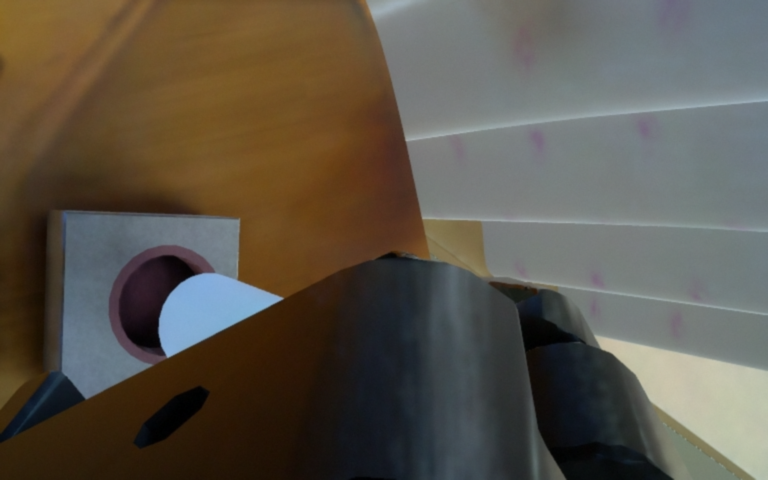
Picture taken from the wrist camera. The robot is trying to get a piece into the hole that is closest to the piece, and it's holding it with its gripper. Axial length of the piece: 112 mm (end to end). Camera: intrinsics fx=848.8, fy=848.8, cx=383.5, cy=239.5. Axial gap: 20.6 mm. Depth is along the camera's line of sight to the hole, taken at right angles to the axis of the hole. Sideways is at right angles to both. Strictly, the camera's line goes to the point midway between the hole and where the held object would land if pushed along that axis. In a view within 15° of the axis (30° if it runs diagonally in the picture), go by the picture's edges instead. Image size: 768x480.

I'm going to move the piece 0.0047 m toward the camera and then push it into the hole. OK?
Yes. It's already straight, so go ahead.

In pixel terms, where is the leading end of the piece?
[206, 323]

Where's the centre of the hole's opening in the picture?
[167, 305]

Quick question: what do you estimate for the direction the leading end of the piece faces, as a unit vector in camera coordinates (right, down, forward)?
[-0.47, -0.08, 0.88]

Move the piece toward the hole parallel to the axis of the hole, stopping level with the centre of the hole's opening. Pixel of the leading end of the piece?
[183, 313]

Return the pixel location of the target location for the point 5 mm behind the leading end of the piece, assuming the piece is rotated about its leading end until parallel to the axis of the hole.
[212, 326]
